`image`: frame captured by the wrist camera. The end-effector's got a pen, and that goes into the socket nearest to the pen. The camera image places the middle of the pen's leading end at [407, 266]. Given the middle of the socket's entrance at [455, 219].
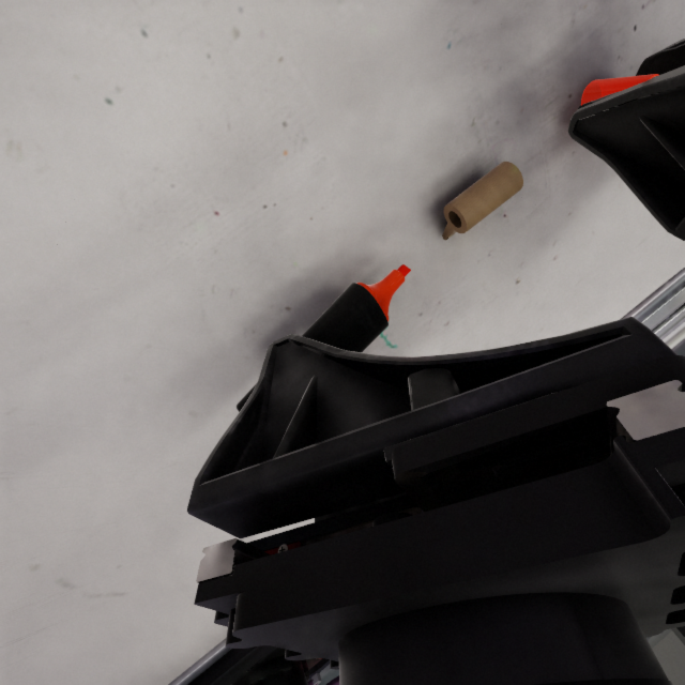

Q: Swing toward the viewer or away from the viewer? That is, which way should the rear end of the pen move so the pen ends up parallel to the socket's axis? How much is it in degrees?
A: away, 11.3°
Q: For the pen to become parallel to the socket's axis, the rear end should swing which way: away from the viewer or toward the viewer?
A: away
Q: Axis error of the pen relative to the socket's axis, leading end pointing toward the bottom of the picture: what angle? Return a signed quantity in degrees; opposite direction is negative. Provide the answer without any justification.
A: -7.3
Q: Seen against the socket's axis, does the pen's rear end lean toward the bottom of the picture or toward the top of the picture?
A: down
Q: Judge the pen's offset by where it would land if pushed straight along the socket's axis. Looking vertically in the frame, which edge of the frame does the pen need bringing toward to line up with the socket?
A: The top edge
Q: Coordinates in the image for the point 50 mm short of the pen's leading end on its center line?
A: [337, 339]
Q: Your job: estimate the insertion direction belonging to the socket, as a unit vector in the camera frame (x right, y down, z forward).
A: [0.79, -0.61, 0.04]
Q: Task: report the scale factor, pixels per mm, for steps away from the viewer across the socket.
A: 1.0
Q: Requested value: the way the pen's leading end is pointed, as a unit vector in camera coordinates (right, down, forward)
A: [0.67, -0.70, 0.23]
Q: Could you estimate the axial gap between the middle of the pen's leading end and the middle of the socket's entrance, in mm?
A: 32 mm
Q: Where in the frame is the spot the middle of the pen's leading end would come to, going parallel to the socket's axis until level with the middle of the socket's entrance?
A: [460, 226]
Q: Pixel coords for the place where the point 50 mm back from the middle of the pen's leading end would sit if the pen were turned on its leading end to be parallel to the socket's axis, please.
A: [325, 330]
